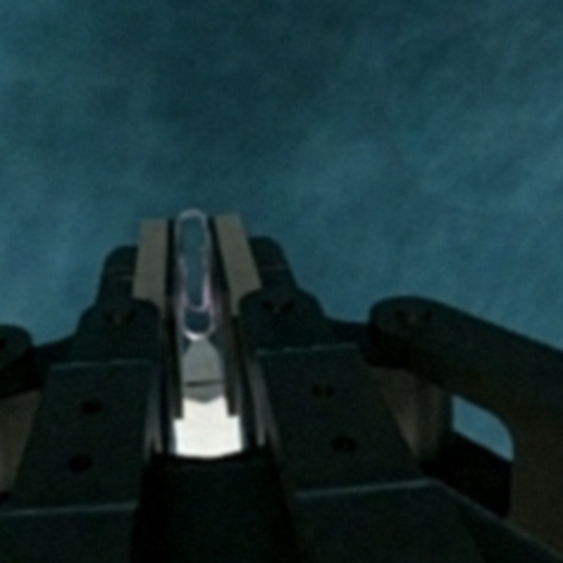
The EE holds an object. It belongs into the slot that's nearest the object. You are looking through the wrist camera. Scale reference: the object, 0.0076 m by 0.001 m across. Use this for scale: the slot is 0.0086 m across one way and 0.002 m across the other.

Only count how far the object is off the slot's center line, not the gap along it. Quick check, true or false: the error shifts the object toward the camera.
True
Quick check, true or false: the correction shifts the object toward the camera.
False
